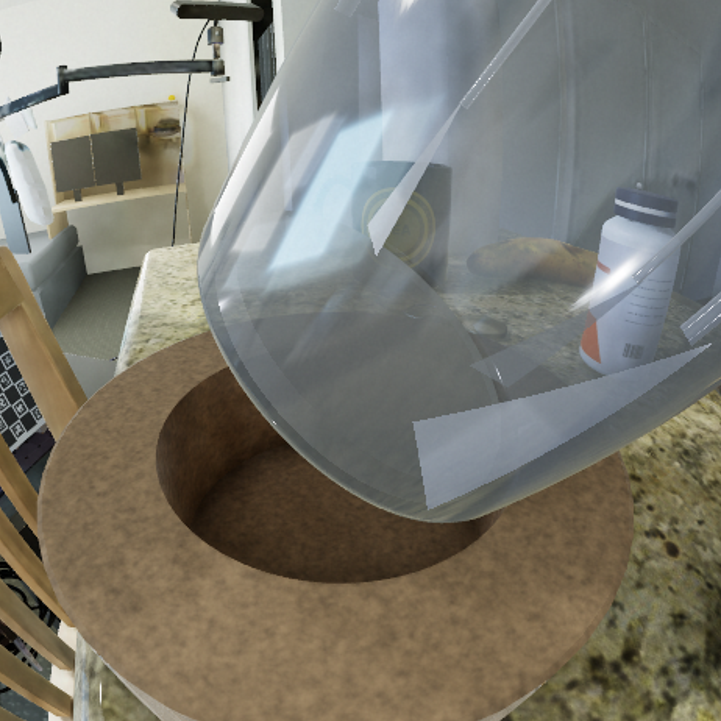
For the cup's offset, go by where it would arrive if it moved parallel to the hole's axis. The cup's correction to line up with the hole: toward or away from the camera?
Away
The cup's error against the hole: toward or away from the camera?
Toward
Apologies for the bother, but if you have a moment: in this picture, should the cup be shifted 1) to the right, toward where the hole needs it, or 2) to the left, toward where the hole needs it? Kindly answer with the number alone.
2
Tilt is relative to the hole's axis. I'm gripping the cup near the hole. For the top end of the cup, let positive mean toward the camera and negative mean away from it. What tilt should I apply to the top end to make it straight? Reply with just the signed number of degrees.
-13
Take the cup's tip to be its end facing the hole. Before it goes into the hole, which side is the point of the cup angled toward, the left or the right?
It's angled toward the left.
